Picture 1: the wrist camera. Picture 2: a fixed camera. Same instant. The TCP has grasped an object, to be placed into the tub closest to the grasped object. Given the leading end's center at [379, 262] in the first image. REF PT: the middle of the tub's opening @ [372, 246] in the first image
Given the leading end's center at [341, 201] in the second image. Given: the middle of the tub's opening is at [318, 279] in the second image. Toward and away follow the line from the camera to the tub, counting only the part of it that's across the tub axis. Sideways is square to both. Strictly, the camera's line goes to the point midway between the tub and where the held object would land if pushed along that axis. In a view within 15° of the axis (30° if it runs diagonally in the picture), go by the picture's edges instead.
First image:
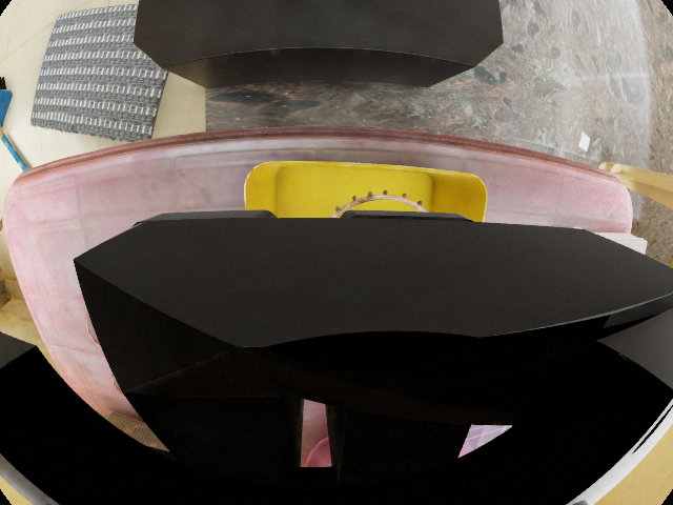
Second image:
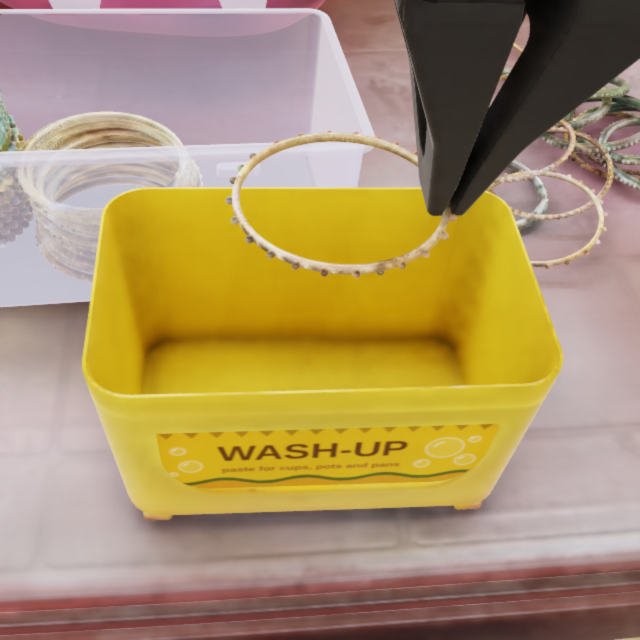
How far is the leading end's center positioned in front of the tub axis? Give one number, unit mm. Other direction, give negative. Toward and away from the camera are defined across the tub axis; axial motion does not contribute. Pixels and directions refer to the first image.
6.1
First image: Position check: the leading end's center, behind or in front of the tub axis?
In front
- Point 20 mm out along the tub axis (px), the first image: [380, 262]
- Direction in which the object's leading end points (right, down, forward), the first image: [-0.07, -0.38, 0.92]
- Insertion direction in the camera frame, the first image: [-0.07, -0.36, 0.93]
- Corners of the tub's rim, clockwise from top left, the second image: [110, 191], [500, 189], [568, 385], [79, 398]
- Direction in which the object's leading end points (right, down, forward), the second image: [-0.05, 0.69, 0.72]
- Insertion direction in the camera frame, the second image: [-0.05, 0.68, 0.74]
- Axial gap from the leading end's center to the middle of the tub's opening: 32.4 mm
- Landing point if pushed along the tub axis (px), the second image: [333, 291]
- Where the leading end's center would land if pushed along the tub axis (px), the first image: [365, 237]
